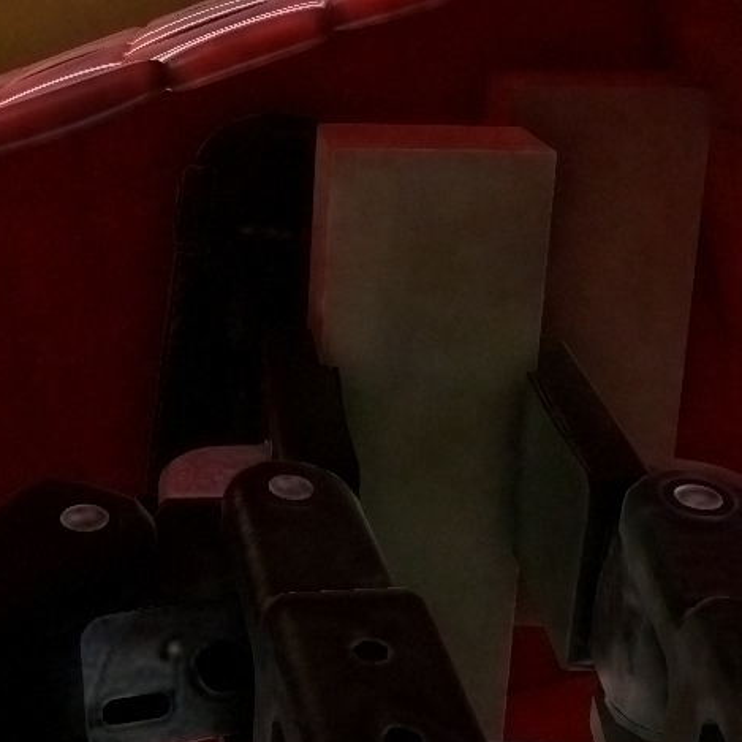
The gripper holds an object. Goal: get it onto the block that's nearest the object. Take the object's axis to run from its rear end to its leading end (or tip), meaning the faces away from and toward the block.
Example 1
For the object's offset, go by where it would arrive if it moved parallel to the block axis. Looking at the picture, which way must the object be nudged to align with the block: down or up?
Up
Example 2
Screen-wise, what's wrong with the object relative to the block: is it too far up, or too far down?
It's too far down on the screen.
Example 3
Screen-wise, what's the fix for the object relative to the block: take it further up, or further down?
Take it further up on the screen.
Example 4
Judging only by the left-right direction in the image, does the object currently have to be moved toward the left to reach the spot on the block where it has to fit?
No
